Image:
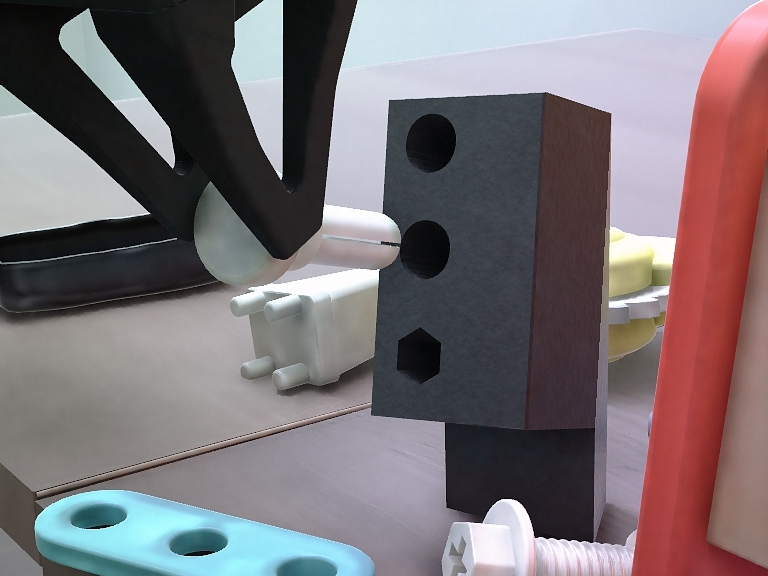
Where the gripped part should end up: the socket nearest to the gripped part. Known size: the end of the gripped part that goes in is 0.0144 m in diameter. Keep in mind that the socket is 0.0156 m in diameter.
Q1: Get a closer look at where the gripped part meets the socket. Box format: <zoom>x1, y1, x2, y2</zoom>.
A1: <zoom>240, 130, 470, 360</zoom>
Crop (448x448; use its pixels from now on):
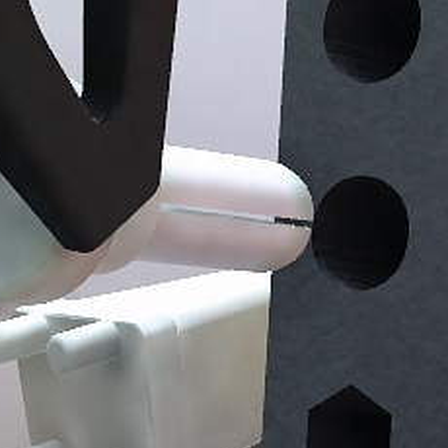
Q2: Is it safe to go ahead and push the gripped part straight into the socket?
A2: Yes. It's lined up and straight, so guide it straight in.
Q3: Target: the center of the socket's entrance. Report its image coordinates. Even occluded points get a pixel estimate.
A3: (359, 233)
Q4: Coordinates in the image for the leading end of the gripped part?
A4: (275, 218)
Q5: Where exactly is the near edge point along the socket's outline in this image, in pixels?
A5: (408, 240)
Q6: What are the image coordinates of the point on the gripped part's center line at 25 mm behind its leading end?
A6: (156, 203)
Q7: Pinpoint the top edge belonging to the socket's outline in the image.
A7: (368, 174)
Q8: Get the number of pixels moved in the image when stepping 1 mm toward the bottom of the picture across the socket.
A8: 7.5
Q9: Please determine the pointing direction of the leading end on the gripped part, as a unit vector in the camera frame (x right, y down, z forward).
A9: [0.58, 0.05, 0.81]
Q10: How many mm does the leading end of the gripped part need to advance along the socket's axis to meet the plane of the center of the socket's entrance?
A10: 19.6 mm
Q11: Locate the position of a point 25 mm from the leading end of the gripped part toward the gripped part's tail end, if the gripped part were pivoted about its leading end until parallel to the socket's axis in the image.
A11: (157, 201)
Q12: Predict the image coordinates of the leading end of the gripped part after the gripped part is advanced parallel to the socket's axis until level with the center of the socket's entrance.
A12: (359, 230)
